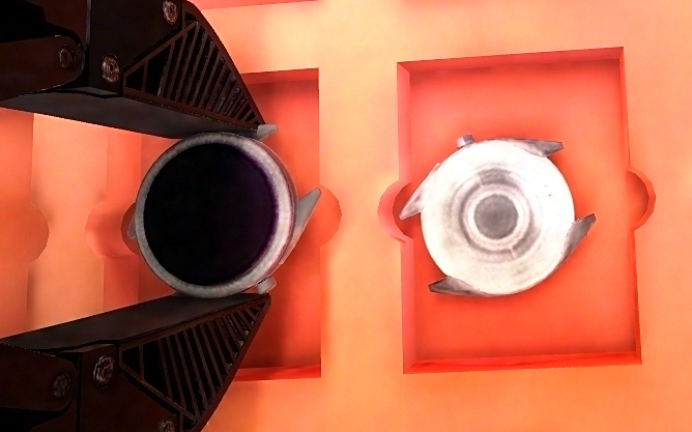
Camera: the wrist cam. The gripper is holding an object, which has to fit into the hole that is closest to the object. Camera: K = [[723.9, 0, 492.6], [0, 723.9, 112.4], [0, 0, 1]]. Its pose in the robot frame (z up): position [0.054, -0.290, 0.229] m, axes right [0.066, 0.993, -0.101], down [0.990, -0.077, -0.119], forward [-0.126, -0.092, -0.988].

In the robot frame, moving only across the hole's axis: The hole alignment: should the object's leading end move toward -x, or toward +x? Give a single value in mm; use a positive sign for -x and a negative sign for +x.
-2.9

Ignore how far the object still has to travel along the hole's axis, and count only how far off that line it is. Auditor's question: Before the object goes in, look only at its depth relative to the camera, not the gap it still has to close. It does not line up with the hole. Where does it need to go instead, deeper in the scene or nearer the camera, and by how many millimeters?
Deeper in the scene, 5.4 mm

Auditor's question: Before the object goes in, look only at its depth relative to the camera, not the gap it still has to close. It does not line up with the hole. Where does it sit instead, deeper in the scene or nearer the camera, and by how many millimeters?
Nearer the camera, 5.4 mm

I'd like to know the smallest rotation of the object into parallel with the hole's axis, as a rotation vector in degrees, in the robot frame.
[0, 1, 0]

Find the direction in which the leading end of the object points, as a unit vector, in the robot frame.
[0.01, -0.01, -1.00]

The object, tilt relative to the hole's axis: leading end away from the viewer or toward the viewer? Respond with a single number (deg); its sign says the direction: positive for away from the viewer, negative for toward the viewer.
0

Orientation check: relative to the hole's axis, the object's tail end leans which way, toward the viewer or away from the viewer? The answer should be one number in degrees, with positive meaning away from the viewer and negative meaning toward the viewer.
0

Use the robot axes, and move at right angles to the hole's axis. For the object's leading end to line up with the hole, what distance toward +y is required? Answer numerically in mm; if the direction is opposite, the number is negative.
-5.4

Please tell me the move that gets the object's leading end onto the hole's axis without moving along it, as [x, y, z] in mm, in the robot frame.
[2.9, -5.4, 0.0]

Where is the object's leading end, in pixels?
[228, 213]

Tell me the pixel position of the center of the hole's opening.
[211, 225]

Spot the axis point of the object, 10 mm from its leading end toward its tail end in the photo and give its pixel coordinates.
[209, 213]

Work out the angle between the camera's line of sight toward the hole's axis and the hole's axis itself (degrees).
27 degrees

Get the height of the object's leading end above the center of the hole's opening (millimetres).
1.6 mm

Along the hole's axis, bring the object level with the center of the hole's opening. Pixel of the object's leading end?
[230, 213]

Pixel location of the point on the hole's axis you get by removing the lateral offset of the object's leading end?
[208, 225]
